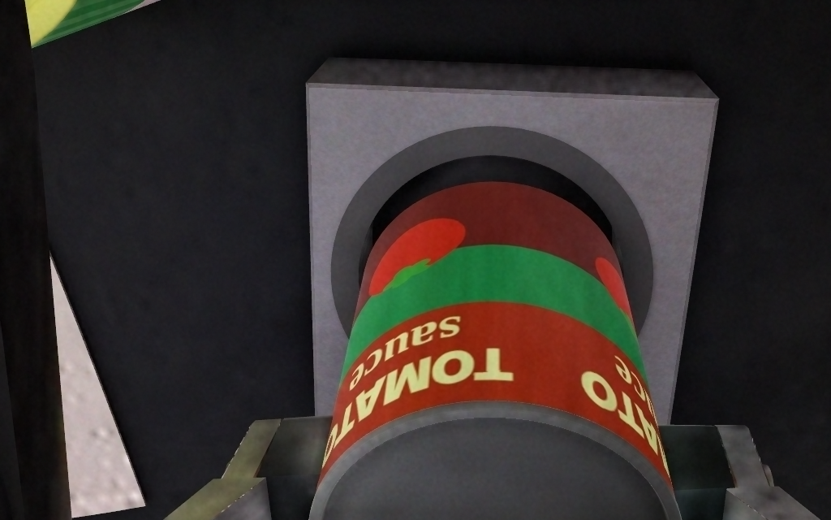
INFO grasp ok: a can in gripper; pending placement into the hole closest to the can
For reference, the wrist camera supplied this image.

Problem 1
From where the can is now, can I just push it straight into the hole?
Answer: No. Swing the can's tail end 8 degrees nearer to the camera, pivoting on its leading end. Then slide it straight in.
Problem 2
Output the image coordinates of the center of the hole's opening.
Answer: [489, 282]
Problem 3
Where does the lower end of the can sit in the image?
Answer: [491, 297]
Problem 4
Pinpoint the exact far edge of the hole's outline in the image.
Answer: [485, 396]
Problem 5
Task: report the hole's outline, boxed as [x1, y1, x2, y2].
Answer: [358, 155, 623, 397]
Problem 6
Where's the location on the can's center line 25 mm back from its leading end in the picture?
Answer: [491, 359]
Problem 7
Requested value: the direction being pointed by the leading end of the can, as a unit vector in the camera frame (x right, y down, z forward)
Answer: [0.07, -0.51, 0.86]
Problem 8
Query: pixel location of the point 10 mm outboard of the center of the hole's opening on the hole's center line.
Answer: [488, 300]
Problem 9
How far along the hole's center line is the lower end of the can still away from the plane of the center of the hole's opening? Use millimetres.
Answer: 8.4 mm
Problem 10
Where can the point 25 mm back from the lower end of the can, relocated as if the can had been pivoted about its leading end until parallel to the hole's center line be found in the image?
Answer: [489, 346]
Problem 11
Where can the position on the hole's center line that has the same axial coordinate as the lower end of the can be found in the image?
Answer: [488, 297]
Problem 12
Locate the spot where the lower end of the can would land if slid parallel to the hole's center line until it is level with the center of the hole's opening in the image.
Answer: [491, 283]
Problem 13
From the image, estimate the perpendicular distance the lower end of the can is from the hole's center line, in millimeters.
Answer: 0.6
